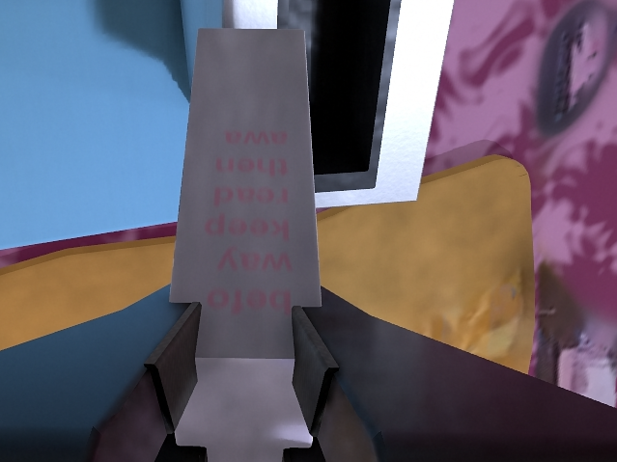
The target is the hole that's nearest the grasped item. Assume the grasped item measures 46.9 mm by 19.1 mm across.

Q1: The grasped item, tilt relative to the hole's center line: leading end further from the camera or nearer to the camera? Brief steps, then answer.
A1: Leading end at (250, 131)
50 mm back along its center line: (246, 333)
If it were straight, that would be at (292, 299)
The difference has a component of 21.6 px further from the camera
At about 4.59 px/mm, that's 21.6 / 4.59 = 4.7 mm
Its rear end leans asin(4.7 / 50) = 5° that way, so its leading end points nearer to the camera
Answer: nearer
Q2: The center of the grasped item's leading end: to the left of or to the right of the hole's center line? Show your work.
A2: Leading end at (250, 131), hole at (333, 82)
Gap along the axis ≈ 20.1 mm
Pushed straight in, it lands at (238, 85)
Its miss has a component of 90.4 px to the left
Scale that way ≈ 4.5 px/mm
Offset = 90.4 / 4.5 = 20.1 mm
Answer: left
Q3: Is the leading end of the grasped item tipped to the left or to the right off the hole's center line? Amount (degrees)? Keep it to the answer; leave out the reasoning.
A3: 10° right
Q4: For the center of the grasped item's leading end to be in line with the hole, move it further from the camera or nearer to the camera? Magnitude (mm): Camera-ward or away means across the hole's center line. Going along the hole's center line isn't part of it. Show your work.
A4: Leading end at (250, 131), hole at (333, 82)
Gap along the axis ≈ 20.1 mm
Pushed straight in, it lands at (238, 85)
Its miss has a component of 31.2 px nearer to the camera
Scale that way ≈ 4.01 px/mm
Offset = 31.2 / 4.01 = 7.8 mm
Answer: 7.8 mm further
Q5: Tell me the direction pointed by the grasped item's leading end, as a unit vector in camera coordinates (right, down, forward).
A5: [0.01, -0.77, 0.64]
